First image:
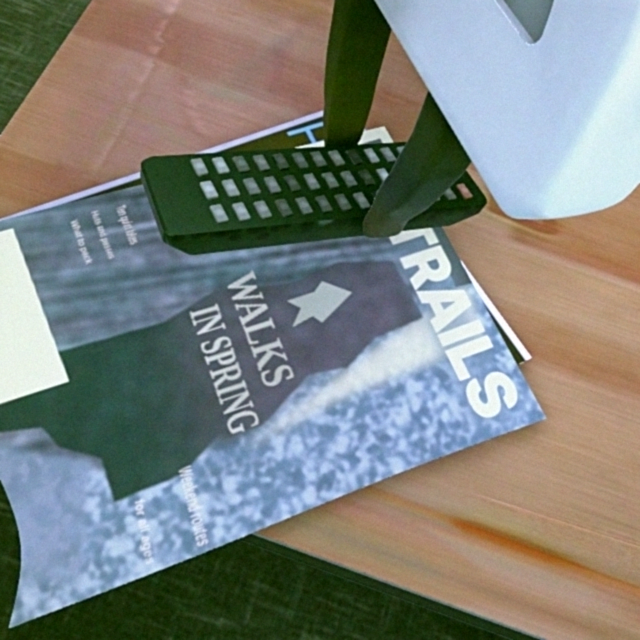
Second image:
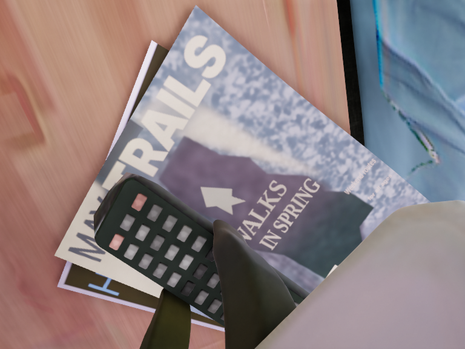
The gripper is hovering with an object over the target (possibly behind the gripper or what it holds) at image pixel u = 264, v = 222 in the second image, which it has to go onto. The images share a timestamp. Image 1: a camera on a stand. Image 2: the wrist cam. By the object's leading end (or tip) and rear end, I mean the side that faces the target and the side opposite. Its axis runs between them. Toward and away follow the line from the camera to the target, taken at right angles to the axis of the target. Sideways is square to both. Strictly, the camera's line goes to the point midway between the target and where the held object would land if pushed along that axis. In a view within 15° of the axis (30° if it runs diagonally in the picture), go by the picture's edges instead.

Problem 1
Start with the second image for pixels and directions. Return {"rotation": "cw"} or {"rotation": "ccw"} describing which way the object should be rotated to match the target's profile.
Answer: {"rotation": "ccw"}
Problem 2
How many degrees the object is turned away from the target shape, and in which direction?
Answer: 1.7° clockwise
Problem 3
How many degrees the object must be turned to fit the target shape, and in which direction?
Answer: 1.7° counterclockwise
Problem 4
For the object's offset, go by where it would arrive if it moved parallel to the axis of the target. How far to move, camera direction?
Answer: 31.7 mm away from the camera.
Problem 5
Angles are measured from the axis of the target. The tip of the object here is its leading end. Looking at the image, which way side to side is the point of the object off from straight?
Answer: Right
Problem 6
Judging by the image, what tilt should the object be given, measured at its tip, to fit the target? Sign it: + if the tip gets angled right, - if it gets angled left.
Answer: -11.5°
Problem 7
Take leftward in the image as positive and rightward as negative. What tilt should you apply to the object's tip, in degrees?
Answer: 11.5°
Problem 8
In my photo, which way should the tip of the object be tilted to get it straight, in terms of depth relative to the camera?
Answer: Toward the camera
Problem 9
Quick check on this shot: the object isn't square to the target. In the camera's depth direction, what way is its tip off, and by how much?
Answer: Away from the camera, 8.4°
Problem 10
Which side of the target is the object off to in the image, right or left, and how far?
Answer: Left, 39.9 mm
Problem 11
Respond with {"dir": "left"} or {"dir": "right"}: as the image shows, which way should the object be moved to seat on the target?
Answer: {"dir": "right"}
